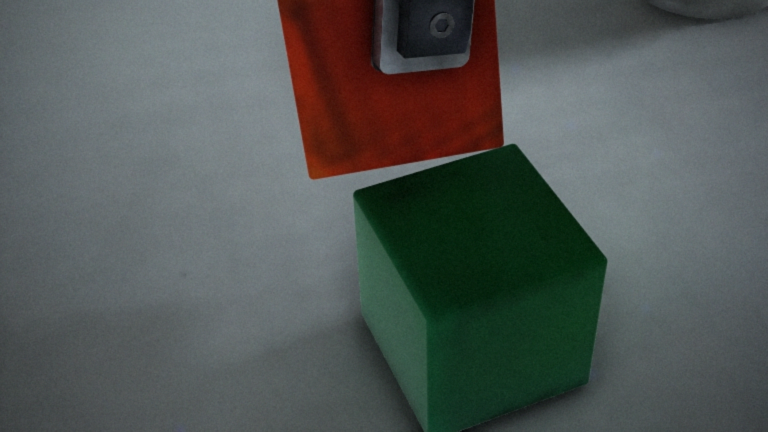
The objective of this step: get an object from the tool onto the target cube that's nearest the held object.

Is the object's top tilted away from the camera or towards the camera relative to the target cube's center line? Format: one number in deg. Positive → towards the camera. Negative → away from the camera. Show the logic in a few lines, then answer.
Leading end at (393, 120)
10 mm back along its center line: (389, 86)
If it were straight, that would be at (392, 90)
The difference has a component of 4.3 px away from the camera
At about 2.33 px/mm, that's 4.3 / 2.33 = 1.8 mm
Its top leans asin(1.8 / 10) = 10° that way, so its leading end points towards the camera
So: -10

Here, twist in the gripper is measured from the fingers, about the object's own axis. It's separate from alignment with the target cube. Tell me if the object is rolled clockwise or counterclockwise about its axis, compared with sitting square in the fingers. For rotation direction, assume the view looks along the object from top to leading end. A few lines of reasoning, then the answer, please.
Across its leading end, its midline runs from (302, 136) to (483, 105)
Square in the fingers, that would run from (305, 145) to (477, 97)
So it's rolled about 12° clockwise
So: Clockwise

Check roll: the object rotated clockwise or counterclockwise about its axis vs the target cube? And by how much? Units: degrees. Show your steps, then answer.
Across its leading end, its midline runs from (302, 136) to (483, 105)
Matched to the target cube, that would run from (306, 145) to (476, 96)
So it's rolled about 13° clockwise
So: Clockwise, 13°

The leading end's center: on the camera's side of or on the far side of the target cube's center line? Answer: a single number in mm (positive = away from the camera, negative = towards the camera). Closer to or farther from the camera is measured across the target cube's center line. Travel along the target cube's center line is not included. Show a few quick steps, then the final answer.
Leading end at (393, 120), target cube at (475, 222)
Gap along the axis ≈ 12.8 mm
Pushed straight on, it lands at (394, 157)
Its miss has a component of 65.7 px away from the camera
Scale that way ≈ 2.54 px/mm
Offset = 65.7 / 2.54 = 25.9 mm
So: 25.9

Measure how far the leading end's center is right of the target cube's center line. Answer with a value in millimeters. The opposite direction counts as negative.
-21.4

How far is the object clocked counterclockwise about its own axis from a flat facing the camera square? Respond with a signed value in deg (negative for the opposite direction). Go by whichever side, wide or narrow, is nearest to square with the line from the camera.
5

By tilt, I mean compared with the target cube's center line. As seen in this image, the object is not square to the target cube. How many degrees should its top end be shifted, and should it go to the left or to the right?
5 degrees, to the right

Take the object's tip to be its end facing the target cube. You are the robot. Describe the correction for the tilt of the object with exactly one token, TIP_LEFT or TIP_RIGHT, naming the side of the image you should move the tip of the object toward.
TIP_LEFT
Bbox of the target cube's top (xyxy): [350, 139, 611, 321]
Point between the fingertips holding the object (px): (379, 38)
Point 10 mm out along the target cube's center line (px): (476, 193)
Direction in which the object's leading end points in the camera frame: [0.12, 0.84, 0.54]
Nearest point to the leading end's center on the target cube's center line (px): (477, 185)
